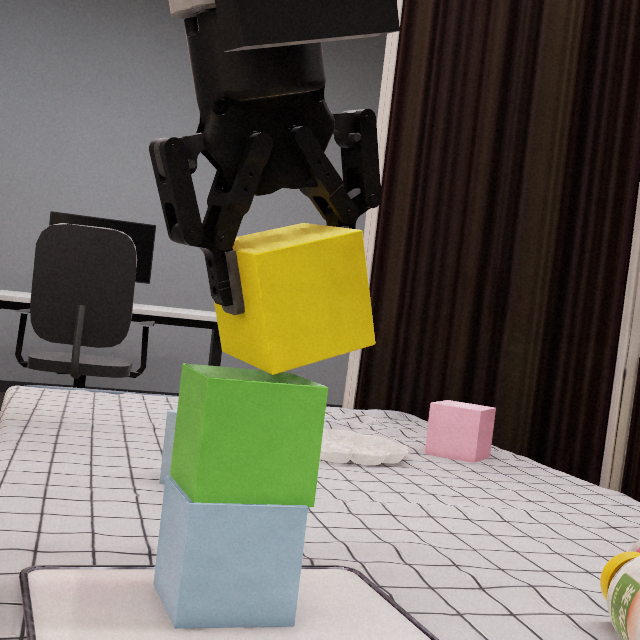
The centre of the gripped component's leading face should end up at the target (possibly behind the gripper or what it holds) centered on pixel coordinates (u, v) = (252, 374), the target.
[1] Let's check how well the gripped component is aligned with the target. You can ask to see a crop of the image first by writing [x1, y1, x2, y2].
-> [140, 160, 480, 500]
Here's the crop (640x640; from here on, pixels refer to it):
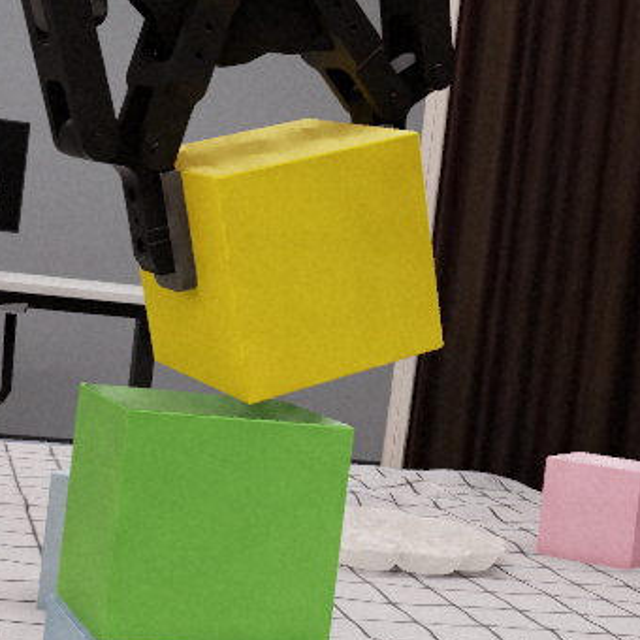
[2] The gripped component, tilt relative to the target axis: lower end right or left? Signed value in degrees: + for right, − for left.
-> 14.2
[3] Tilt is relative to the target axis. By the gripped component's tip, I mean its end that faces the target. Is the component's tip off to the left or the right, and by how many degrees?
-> The right, 14.2°
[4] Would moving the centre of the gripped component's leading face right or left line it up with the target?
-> Left
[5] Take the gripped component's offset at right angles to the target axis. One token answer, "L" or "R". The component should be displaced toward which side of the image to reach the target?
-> L
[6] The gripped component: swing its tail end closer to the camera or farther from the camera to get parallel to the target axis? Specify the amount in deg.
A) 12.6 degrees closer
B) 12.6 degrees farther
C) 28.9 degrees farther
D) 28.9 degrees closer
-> B
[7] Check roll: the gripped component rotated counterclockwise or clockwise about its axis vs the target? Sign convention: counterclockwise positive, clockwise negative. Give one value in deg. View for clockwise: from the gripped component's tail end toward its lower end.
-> 10.0
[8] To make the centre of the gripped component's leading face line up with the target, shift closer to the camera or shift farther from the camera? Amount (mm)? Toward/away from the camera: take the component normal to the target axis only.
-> Unclear from this view: probably between 27 mm closer and 2 mm closer. A closer look or another angle would help.
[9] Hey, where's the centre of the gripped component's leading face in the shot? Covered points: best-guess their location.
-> x=295, y=355
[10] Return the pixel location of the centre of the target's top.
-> x=212, y=403
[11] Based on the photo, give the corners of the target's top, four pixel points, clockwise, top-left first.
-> x=78, y=381, x=283, y=398, x=356, y=426, x=127, y=409
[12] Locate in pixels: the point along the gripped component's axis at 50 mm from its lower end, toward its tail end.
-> x=274, y=205
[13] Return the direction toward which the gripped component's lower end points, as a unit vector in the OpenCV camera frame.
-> [0.13, 0.96, 0.25]
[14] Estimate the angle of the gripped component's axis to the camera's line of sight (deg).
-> 73.9 degrees
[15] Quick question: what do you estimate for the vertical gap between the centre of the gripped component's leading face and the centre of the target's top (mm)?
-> 17 mm
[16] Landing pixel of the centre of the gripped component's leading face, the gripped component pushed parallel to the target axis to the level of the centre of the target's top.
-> x=289, y=407
